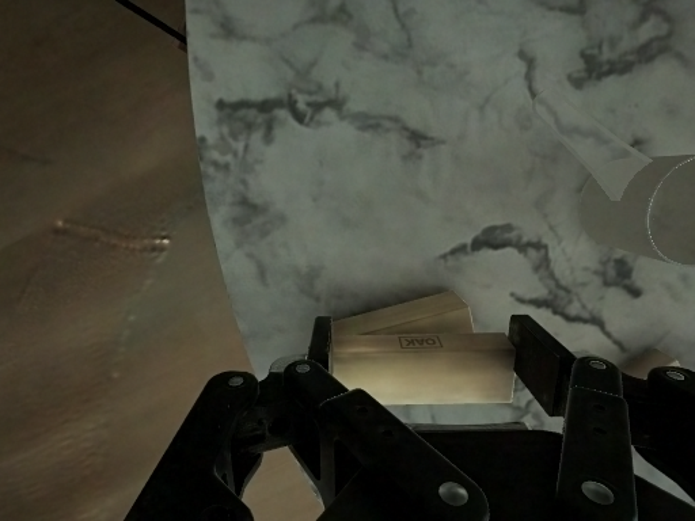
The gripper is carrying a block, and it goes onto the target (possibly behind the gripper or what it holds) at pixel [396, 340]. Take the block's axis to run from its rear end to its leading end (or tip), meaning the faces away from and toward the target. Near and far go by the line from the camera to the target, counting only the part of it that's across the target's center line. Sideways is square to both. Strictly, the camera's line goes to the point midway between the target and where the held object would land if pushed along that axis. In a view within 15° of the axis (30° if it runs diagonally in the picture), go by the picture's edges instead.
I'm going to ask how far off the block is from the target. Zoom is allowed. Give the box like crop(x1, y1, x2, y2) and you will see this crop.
crop(210, 190, 510, 490)
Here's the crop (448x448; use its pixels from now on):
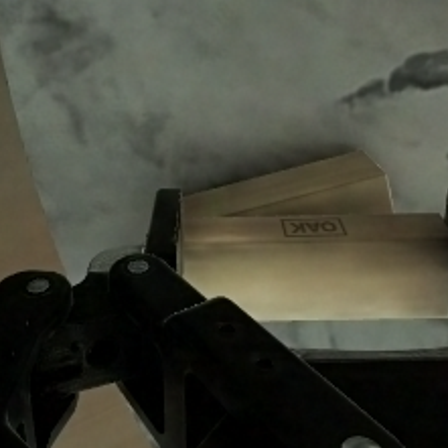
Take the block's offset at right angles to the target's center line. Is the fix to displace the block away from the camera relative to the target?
No
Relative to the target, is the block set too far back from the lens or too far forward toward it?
Too far back from the lens, 5 mm.
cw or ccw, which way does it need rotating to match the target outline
ccw
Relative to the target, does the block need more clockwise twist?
No.
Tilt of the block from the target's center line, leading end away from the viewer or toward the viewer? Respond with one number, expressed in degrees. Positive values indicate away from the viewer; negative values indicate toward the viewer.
-3.3
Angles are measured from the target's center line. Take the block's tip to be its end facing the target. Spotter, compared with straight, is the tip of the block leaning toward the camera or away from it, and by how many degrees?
Toward the camera, 3.3°
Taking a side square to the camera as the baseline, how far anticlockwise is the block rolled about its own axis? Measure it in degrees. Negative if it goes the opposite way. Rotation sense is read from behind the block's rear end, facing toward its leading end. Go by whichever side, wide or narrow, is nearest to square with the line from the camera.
-17.0
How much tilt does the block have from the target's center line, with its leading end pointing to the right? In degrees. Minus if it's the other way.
+4.6
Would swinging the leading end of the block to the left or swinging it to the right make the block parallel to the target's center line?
Left
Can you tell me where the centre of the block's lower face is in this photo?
[306, 252]
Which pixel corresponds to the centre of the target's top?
[277, 224]
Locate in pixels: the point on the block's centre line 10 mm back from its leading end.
[313, 272]
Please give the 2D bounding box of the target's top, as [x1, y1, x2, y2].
[157, 172, 396, 275]
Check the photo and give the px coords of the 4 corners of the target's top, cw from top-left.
[157, 233], [387, 172], [396, 216], [169, 275]
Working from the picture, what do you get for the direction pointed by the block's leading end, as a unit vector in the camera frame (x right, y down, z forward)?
[-0.01, -0.31, 0.95]
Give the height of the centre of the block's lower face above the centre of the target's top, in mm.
15 mm
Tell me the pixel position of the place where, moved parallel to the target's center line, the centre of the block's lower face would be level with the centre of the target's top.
[296, 230]
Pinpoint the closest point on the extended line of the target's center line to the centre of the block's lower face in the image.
[286, 246]
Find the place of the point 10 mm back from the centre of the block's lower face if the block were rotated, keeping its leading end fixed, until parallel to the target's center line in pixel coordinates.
[315, 269]
